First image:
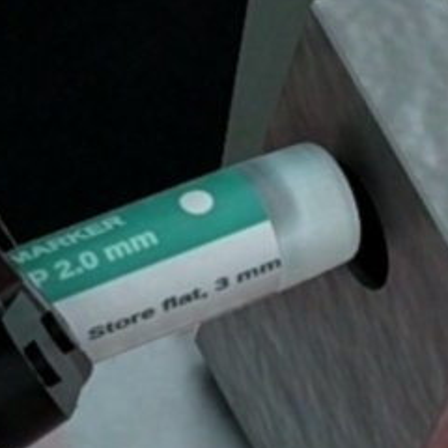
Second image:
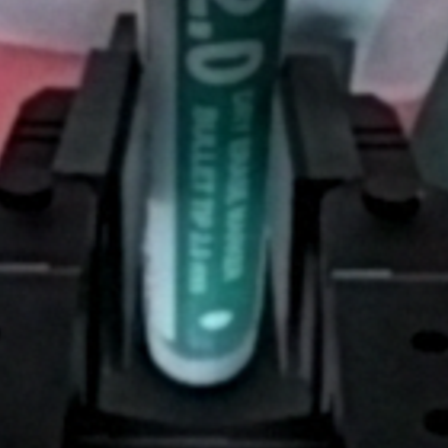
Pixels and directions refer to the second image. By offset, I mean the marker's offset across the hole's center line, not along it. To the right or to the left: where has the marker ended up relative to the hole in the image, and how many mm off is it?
To the right, 1.7 mm
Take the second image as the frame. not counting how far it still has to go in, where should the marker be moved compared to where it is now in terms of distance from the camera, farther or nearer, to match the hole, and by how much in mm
farther, 4.7 mm
